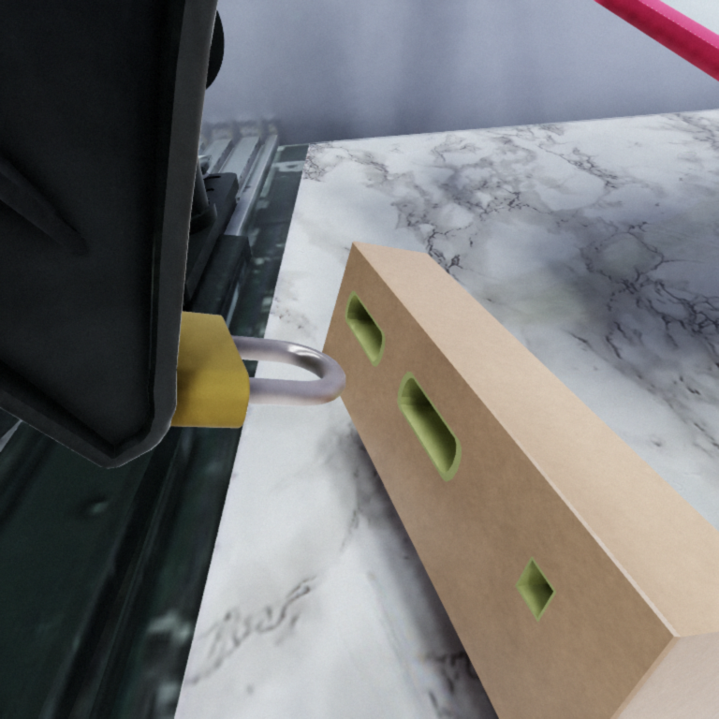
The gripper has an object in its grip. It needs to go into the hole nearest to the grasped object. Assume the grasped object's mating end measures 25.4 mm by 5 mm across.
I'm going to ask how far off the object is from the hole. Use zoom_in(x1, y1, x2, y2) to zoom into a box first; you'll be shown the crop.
zoom_in(140, 170, 560, 590)
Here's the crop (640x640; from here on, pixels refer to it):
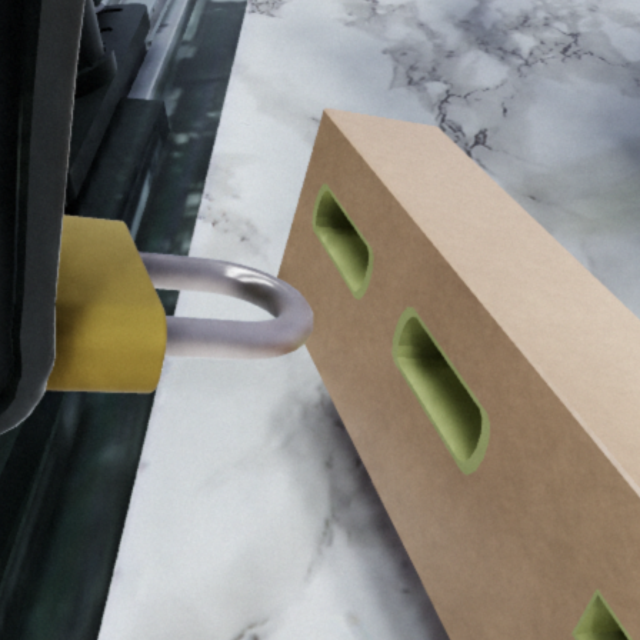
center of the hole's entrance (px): (436, 384)
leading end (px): (308, 311)
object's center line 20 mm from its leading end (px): (169, 301)
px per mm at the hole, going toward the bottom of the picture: 6.4
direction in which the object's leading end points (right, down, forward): [0.91, 0.08, 0.42]
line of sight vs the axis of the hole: 60.0°
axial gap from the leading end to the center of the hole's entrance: 24.6 mm
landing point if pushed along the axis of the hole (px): (458, 322)
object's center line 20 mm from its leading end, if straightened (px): (169, 301)
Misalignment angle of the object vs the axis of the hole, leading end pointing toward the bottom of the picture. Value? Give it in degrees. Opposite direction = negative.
-0.1
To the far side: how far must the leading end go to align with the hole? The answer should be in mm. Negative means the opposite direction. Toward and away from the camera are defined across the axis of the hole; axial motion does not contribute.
+5.9
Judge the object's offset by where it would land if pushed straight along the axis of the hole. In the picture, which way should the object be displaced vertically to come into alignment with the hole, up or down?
Down
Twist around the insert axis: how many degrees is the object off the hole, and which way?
6.5°, counterclockwise
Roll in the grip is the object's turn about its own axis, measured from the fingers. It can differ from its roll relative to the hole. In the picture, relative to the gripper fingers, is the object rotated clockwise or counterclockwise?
It's rotated counterclockwise.
